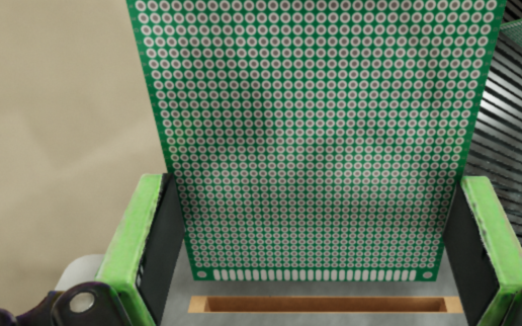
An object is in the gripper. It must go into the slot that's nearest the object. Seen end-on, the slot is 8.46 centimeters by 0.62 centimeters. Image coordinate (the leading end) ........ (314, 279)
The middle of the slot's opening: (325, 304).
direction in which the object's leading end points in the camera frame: [0.00, 0.79, 0.62]
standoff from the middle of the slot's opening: 14 mm
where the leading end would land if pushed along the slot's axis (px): (314, 303)
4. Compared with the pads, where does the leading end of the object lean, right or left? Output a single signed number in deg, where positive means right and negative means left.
1
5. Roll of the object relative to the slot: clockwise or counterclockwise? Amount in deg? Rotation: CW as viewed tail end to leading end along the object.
0 deg
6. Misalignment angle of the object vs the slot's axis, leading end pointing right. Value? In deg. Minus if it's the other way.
0
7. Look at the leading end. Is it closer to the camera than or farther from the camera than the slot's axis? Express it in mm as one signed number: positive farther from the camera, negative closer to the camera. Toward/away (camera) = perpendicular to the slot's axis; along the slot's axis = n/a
0
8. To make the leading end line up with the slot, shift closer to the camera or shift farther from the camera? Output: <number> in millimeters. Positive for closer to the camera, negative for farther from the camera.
0
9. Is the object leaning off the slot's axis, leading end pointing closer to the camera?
yes
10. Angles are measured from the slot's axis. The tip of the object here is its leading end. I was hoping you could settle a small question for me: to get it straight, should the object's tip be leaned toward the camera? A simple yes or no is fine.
No
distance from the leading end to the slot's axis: 4 mm
